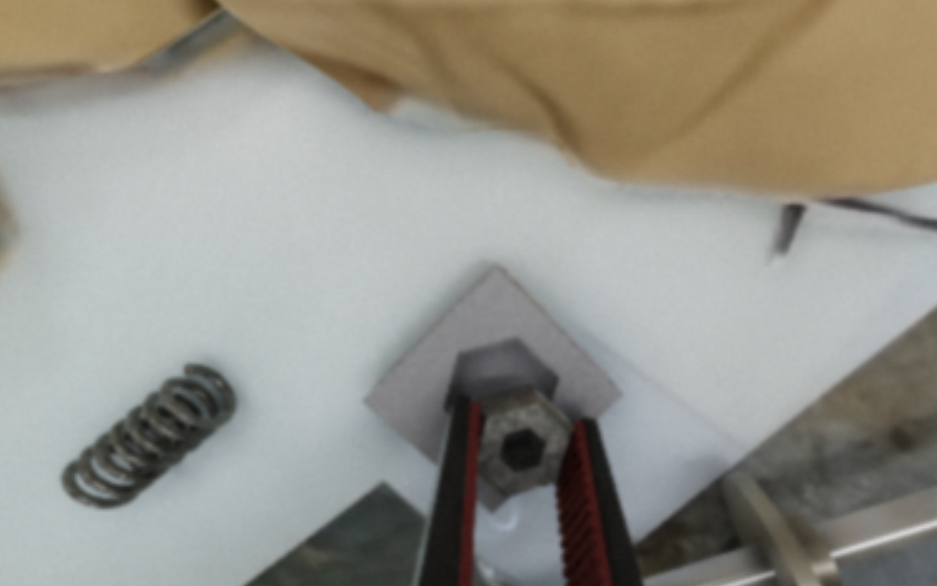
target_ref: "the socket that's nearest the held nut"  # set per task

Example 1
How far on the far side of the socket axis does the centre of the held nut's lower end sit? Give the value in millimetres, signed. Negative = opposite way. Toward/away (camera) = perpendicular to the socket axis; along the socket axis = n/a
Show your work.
Leading end at [514, 430], socket at [501, 393]
Gap along the axis ≈ 3.1 mm
Pushed straight in, it lands at [514, 427]
Its miss has a component of 34.5 px further from the camera
Scale that way ≈ 2.78 px/mm
Offset = 34.5 / 2.78 = 12.4 mm
Final answer: 12.4
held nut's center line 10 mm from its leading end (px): [519, 442]
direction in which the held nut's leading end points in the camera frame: [-0.14, -0.20, 0.97]
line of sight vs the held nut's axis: 23 degrees
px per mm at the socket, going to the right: 3.0
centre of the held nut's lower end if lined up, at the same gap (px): [501, 397]
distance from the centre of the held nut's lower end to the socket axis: 12.8 mm
